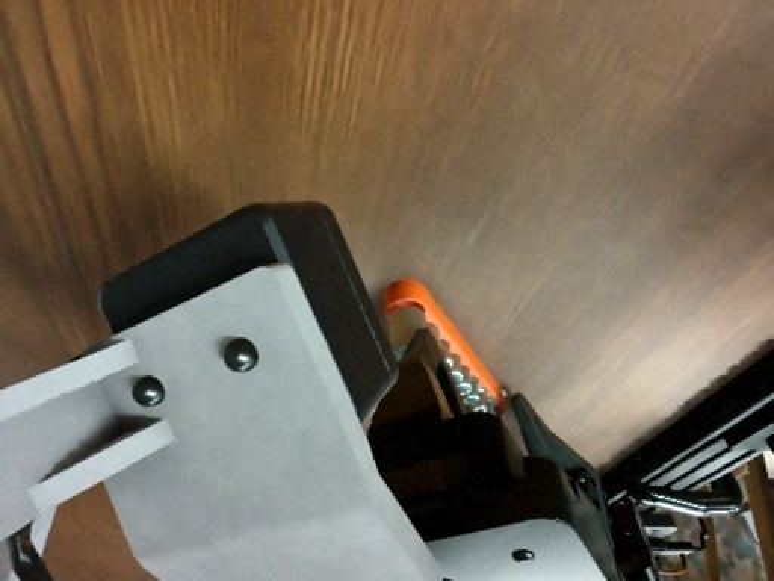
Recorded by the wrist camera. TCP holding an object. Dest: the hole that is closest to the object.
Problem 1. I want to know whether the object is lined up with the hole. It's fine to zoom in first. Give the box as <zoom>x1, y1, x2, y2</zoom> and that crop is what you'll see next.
<zoom>320, 250, 480, 410</zoom>
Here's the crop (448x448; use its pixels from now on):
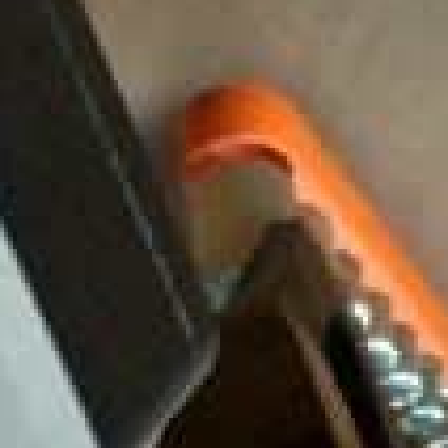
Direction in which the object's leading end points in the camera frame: [-0.05, -0.72, 0.70]
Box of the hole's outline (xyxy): [188, 141, 292, 207]
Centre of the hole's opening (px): (239, 175)
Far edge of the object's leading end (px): (244, 222)
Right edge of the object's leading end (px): (293, 184)
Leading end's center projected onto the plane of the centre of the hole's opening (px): (240, 175)
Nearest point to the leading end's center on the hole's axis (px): (241, 189)
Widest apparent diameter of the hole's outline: 105 px
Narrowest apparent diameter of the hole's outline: 65 px
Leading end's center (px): (241, 189)
